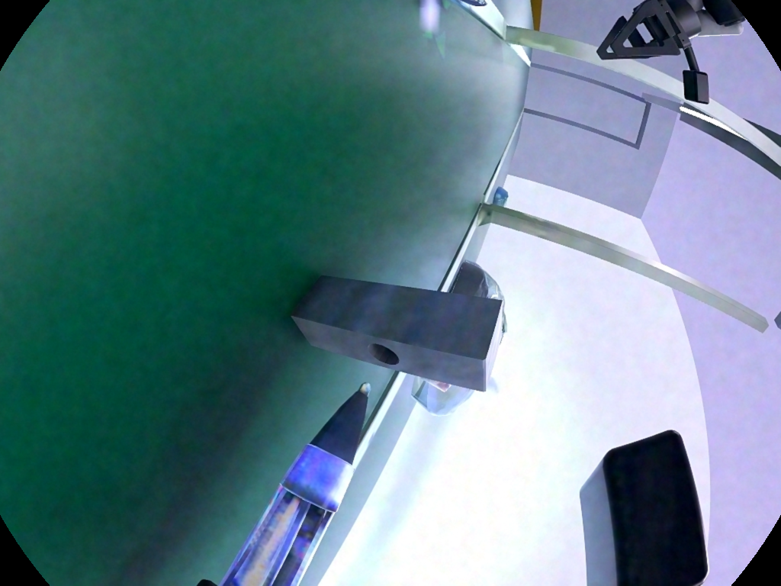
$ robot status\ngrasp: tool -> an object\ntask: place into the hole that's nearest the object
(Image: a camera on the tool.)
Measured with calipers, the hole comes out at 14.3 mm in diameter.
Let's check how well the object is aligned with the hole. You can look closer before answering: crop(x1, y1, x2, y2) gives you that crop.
crop(270, 310, 460, 500)
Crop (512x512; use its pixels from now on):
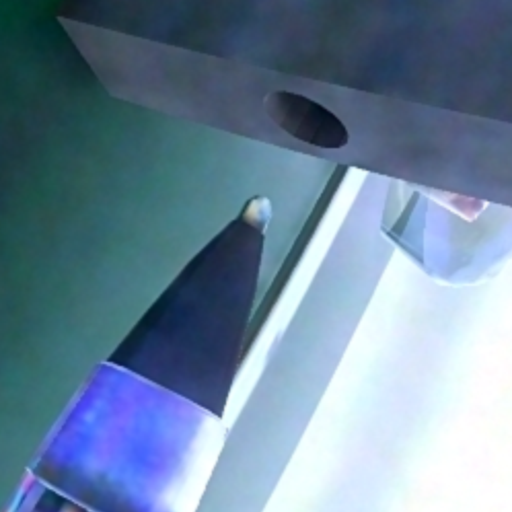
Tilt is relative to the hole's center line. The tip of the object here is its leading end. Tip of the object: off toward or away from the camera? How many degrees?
Away, 2°
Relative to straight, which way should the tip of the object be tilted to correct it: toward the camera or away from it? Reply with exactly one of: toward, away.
toward
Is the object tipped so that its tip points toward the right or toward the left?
Its tip points toward the left.
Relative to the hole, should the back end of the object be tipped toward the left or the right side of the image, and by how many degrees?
Toward the left side, 2 degrees
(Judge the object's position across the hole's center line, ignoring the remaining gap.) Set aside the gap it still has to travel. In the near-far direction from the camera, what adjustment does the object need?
Move it nearer the camera.
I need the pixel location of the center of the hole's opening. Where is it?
(305, 120)
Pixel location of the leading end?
(263, 199)
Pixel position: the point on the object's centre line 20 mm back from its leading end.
(203, 315)
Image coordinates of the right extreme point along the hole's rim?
(347, 143)
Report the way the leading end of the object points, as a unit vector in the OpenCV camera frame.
[0.39, -0.69, 0.61]
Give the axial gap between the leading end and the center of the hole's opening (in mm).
14
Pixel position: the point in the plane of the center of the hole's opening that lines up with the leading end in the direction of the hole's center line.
(302, 127)
